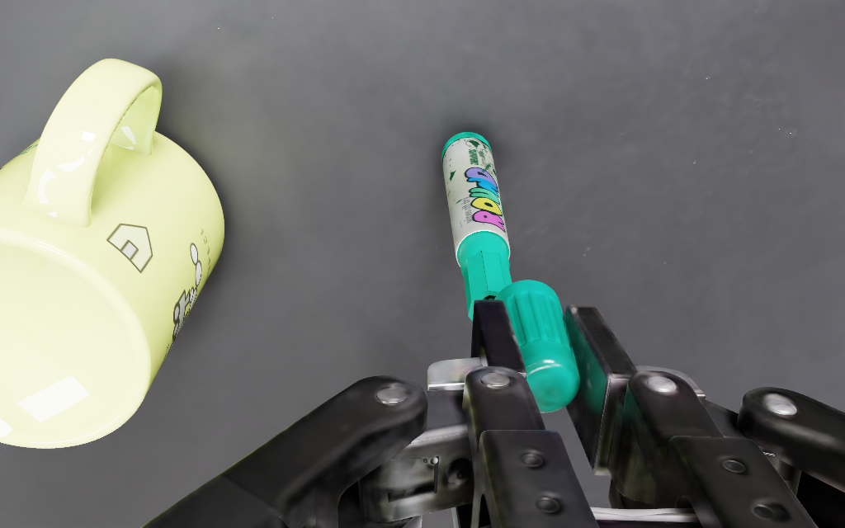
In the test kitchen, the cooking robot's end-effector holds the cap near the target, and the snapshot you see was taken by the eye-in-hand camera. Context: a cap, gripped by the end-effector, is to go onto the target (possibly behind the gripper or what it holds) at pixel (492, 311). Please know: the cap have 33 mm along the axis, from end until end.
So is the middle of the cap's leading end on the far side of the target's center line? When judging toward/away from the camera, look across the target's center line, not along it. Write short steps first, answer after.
Leading end at [524, 309], target at [492, 311]
Gap along the axis ≈ 7.5 mm
Pushed straight on, it lands at [521, 294]
Its miss has a component of 11.3 px to the near side
Scale that way ≈ 3.21 px/mm
Offset = 11.3 / 3.21 = 3.5 mm
=> no
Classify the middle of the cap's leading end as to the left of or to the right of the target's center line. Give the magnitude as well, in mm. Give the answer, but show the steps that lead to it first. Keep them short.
Leading end at [524, 309], target at [492, 311]
Gap along the axis ≈ 7.5 mm
Pushed straight on, it lands at [521, 294]
Its miss has a component of 31.5 px right
Scale that way ≈ 3.85 px/mm
Offset = 31.5 / 3.85 = 8.2 mm
=> 8.2 mm right
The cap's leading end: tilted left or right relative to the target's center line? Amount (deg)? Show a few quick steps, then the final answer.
Leading end at [524, 309]
30 mm back along its center line: [543, 382]
If it were straight, that would be at [543, 387]
The difference has a component of 1.2 px right
At about 4.74 px/mm, that's 1.2 / 4.74 = 0.3 mm
Its back end leans asin(0.3 / 30) = 1° that way, so its leading end points left
=> 1° left
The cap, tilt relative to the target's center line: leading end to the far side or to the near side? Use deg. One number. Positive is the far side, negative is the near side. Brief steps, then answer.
If it were straight, the cap would be seen about 34° from end-on
It's seen about 32° from end-on
Its back end leans 34 - 32 = 2° to the near side, so its leading end points to the far side
=> +2
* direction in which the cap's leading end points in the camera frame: [0.00, -0.45, 0.89]
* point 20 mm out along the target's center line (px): [500, 357]
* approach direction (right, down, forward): [-0.01, -0.49, 0.87]
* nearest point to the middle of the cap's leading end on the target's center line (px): [495, 327]
